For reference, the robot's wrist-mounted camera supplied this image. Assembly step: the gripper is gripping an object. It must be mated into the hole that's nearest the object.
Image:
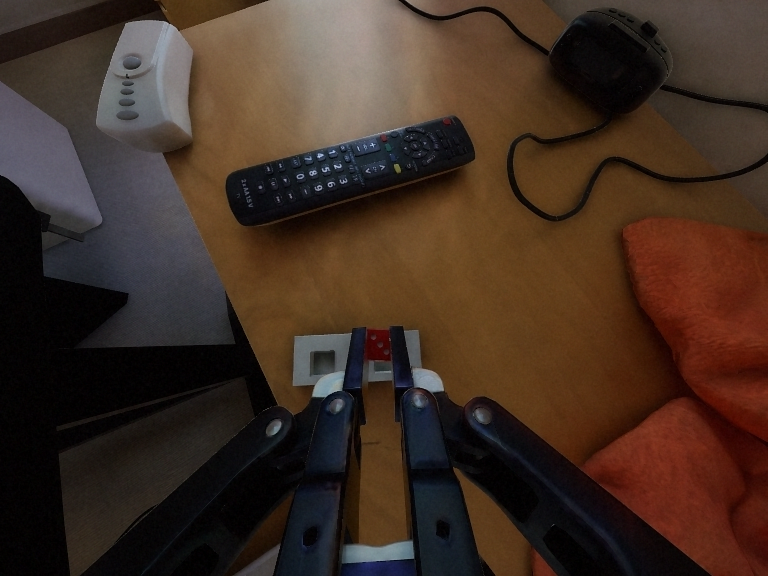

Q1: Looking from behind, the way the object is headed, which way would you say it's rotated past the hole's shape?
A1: Clockwise.
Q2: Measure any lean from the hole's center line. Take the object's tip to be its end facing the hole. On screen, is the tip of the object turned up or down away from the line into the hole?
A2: down
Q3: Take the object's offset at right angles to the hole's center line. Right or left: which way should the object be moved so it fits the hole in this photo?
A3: right
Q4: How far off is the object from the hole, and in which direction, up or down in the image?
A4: 10.3 mm up
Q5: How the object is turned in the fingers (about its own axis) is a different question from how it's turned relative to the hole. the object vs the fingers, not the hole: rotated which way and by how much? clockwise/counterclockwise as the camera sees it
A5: clockwise, 6°
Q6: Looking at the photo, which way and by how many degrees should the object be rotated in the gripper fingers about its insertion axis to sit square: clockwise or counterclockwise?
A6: counterclockwise, 6°
